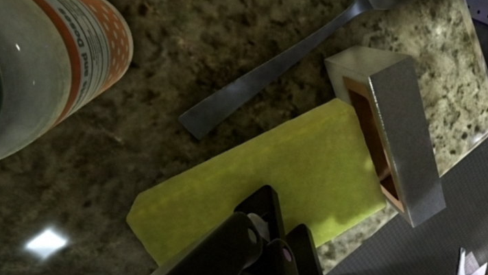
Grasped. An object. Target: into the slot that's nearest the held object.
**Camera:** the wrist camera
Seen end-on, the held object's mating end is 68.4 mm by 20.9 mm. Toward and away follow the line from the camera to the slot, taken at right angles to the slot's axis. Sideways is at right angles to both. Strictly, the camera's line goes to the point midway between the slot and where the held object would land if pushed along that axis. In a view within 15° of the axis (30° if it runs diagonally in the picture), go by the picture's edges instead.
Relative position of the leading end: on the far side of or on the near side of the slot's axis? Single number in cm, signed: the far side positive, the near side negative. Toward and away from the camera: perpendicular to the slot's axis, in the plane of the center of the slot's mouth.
+0.4
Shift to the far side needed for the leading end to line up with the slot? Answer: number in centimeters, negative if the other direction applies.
-0.4
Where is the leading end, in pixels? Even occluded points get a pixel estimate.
(364,151)
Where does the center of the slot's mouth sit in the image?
(374,146)
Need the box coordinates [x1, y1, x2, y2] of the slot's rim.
[347, 88, 399, 202]
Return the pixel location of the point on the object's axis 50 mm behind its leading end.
(286,194)
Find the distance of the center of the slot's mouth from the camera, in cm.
17.0 cm
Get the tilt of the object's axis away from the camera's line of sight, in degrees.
74°
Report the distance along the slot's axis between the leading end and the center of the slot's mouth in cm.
0.6 cm
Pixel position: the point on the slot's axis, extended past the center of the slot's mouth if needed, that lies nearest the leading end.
(365,150)
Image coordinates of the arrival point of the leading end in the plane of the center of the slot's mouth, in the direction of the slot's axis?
(372,147)
